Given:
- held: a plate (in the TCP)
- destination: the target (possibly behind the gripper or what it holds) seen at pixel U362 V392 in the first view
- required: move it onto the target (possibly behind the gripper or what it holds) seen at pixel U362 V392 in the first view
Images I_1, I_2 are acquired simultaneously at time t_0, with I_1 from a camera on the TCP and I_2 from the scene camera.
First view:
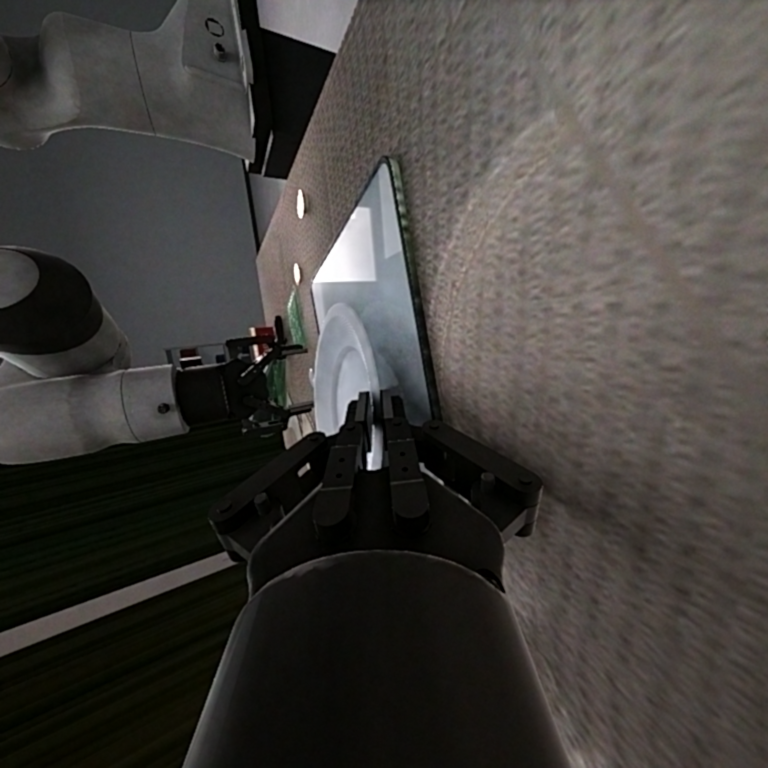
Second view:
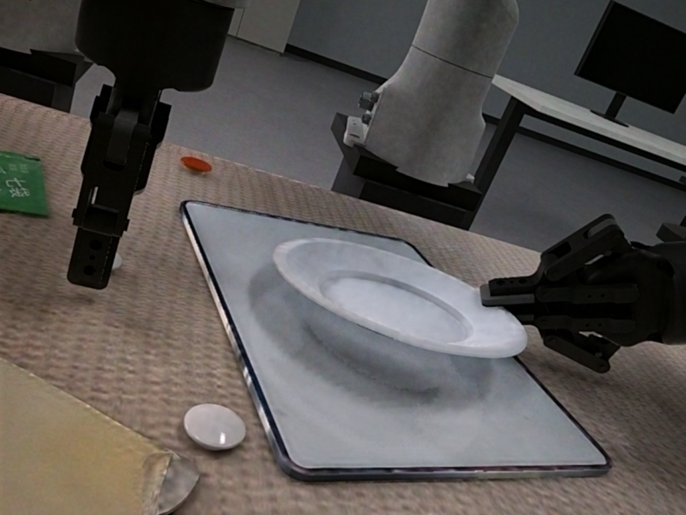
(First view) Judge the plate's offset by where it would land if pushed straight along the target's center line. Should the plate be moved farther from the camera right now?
Yes
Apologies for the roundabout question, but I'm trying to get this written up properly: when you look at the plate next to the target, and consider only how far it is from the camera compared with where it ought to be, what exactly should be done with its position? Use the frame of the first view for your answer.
Move it farther from the camera
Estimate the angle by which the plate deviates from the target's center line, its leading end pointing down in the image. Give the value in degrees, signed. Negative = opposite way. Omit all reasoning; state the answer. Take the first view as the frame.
7.1
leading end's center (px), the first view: (353, 408)
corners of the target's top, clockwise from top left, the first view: (387, 153), (468, 613), (351, 505), (311, 284)
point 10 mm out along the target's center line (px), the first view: (353, 394)
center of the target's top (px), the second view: (370, 316)
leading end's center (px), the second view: (392, 310)
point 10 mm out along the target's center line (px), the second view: (375, 304)
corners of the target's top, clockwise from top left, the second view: (182, 201), (407, 242), (614, 466), (291, 471)
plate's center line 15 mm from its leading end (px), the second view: (399, 291)
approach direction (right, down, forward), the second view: [-0.35, 0.86, 0.37]
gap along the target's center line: 14 mm
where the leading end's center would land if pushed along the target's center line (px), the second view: (385, 327)
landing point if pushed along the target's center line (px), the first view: (367, 405)
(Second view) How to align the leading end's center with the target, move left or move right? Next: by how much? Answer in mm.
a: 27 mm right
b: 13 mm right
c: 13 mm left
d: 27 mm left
c
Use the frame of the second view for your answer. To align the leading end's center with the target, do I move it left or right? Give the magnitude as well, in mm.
left, 13 mm
